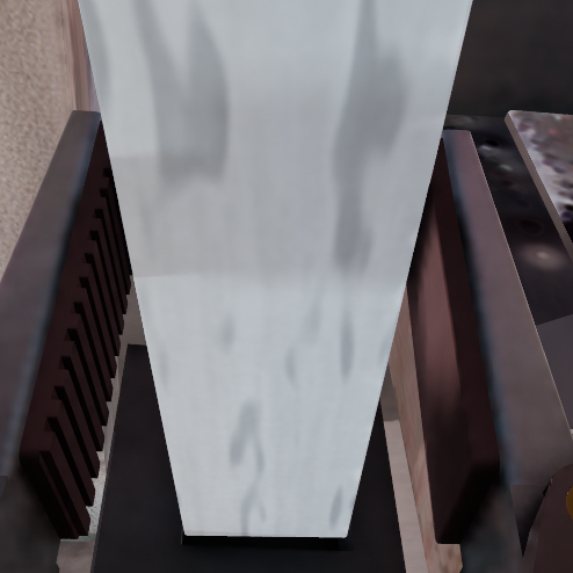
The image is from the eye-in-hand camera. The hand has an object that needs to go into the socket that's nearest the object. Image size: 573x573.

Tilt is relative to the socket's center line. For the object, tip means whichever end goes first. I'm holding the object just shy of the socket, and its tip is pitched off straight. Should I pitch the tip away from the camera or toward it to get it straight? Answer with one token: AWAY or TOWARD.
TOWARD
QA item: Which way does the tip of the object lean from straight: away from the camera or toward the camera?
The tip leans 9° away from the camera.
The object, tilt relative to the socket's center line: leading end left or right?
Right
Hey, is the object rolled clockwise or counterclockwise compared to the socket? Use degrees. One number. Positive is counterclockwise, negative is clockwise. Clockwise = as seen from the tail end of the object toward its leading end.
-1
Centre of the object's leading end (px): (267, 503)
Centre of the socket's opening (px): (268, 512)
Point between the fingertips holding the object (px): (273, 180)
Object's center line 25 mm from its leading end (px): (268, 456)
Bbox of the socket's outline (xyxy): [180, 474, 353, 551]
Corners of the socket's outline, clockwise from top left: (185, 474), (346, 482), (353, 551), (180, 544)
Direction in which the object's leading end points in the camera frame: [-0.07, 0.53, 0.84]
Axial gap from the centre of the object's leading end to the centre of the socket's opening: 0.0040 m
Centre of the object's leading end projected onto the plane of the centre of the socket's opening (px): (265, 512)
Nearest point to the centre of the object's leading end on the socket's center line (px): (269, 503)
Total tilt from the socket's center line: 10°
